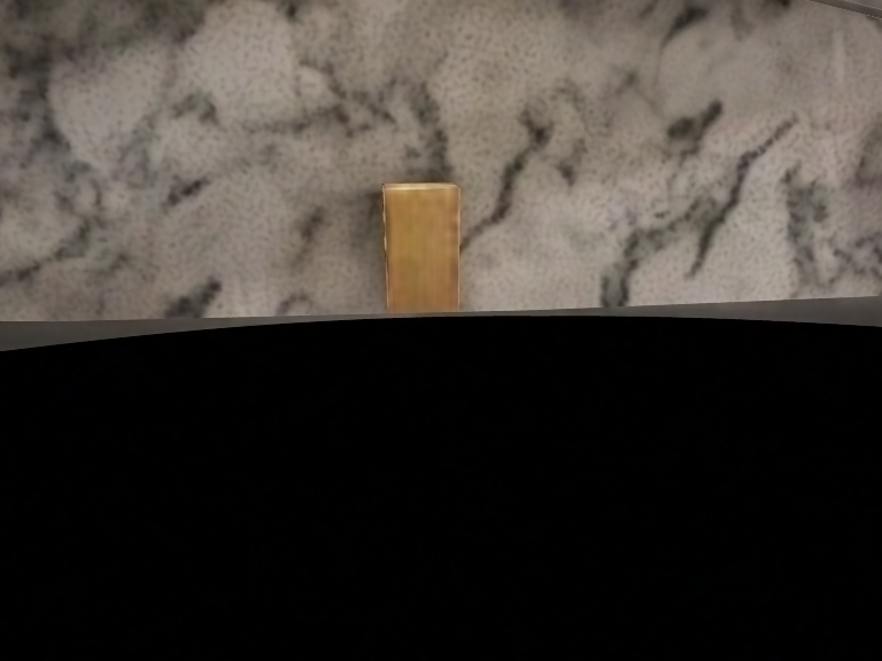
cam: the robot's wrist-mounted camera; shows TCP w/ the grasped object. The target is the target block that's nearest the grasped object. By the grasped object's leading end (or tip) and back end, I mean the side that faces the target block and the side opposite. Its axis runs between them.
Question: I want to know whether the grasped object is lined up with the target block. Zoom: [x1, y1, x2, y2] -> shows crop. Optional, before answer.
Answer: [230, 50, 580, 400]
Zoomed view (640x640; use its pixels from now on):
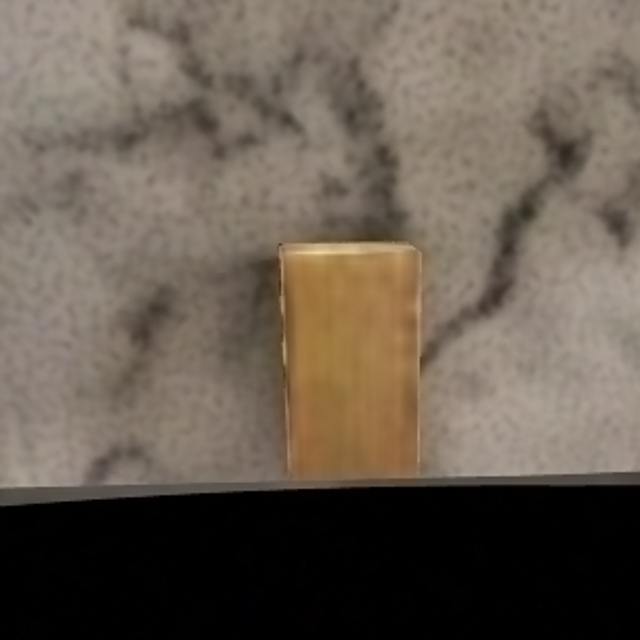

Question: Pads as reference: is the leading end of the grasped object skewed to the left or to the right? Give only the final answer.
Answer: left

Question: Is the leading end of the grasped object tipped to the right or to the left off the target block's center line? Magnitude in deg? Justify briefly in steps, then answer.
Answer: Leading end at [347, 431]
10 mm back along its center line: [352, 445]
If it were straight, that would be at [348, 433]
The difference has a component of 4.1 px to the right
At about 5.18 px/mm, that's 4.1 / 5.18 = 0.8 mm
Its back end leans asin(0.8 / 10) = 5° that way, so its leading end points to the left
So: 5° left

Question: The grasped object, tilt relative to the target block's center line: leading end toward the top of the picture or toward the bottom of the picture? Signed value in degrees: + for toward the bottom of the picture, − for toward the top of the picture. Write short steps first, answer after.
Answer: Leading end at [347, 431]
10 mm back along its center line: [352, 445]
If it were straight, that would be at [348, 433]
The difference has a component of 12.1 px toward the bottom of the picture
At about 5.19 px/mm, that's 12.1 / 5.19 = 2.3 mm
Its back end leans asin(2.3 / 10) = 13° that way, so its leading end points toward the top of the picture
So: -13

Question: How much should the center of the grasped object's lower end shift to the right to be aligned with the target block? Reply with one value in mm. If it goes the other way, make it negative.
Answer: -0.6

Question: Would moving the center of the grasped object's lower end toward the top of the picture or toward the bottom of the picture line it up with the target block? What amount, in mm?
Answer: 1.9 mm up

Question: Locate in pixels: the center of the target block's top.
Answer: [342, 418]

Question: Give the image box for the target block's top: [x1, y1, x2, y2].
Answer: [275, 238, 406, 591]

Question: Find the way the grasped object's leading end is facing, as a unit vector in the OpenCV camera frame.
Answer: [-0.14, -0.36, 0.92]

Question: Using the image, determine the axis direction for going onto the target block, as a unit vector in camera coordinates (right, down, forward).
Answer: [-0.06, -0.14, 0.99]

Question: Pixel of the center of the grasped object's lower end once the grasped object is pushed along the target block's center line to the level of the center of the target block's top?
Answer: [346, 427]
